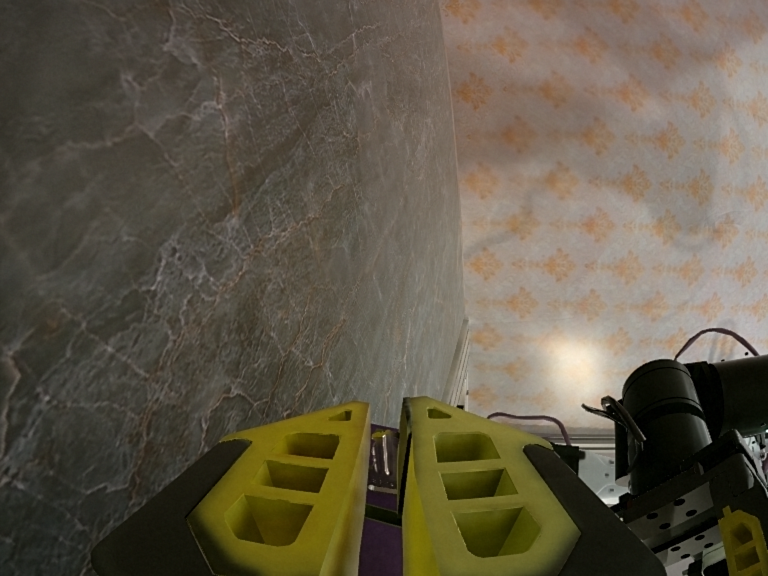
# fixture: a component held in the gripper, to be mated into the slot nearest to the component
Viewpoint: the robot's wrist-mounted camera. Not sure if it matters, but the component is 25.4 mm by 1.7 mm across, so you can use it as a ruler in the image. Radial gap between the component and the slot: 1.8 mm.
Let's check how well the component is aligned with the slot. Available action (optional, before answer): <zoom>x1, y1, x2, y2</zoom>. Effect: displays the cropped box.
<zoom>230, 290, 510, 570</zoom>
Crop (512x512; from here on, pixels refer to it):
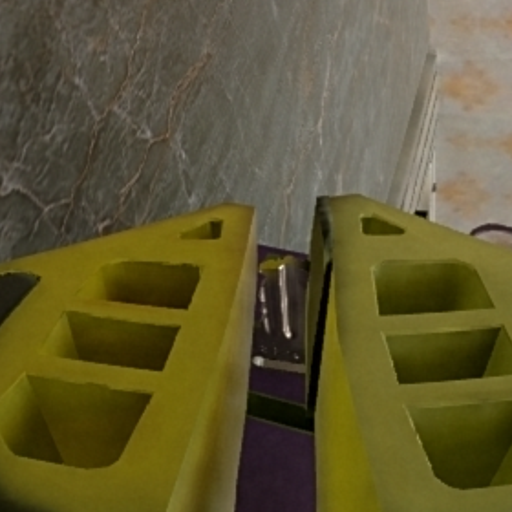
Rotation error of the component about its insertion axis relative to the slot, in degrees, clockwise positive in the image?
-11
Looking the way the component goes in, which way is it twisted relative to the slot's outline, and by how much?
Counterclockwise, 11°
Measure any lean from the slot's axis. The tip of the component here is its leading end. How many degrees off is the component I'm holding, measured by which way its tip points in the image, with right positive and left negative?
-2°
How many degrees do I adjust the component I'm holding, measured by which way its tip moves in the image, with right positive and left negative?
2°
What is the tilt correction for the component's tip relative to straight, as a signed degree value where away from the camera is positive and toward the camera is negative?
-19°
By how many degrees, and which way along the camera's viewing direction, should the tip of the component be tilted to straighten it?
19° toward the camera
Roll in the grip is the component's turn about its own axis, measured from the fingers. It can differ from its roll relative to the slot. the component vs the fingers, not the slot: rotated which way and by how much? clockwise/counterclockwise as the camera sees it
clockwise, 9°
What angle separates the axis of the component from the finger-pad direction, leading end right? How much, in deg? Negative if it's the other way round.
+2
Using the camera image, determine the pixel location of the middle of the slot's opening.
[265, 408]
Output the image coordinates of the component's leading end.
[291, 370]
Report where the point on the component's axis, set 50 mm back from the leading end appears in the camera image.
[287, 264]
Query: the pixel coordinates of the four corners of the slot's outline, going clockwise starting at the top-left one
[209, 380], [336, 415], [327, 436], [197, 399]
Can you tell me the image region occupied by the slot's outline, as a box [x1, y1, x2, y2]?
[197, 380, 336, 436]
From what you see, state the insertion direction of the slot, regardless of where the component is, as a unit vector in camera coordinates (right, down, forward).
[0.13, 0.89, 0.43]
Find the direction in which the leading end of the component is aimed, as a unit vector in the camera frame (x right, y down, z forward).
[0.02, 0.72, 0.69]
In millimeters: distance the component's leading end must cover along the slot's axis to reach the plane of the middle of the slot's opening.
12.5 mm
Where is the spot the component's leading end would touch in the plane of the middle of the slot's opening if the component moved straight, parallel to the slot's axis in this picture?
[298, 403]
